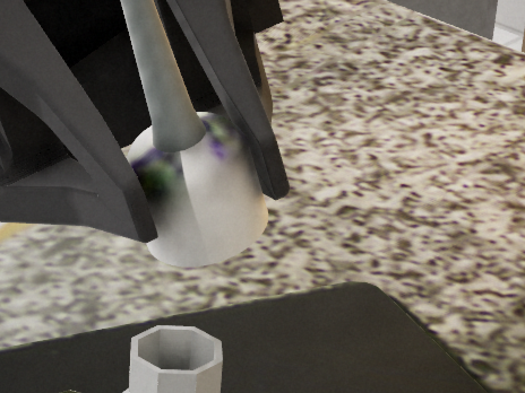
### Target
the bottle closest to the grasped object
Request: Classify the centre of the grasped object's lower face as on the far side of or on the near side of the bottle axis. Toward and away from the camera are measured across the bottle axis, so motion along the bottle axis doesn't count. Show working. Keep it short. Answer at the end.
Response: Lower end at [207, 227], bottle at [176, 348]
Gap along the axis ≈ 27.5 mm
Pushed straight on, it lands at [199, 344]
Its miss has a component of 5.9 px to the far side
Scale that way ≈ 2.56 px/mm
Offset = 5.9 / 2.56 = 2.3 mm
=> Far side
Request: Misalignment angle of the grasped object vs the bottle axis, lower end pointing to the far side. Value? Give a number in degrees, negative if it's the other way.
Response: 8
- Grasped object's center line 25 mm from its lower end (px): [175, 125]
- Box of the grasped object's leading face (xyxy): [147, 190, 268, 267]
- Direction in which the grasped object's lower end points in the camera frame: [0.25, 0.78, 0.58]
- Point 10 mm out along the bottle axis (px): [179, 307]
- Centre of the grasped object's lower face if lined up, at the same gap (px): [183, 231]
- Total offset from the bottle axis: 5.2 mm
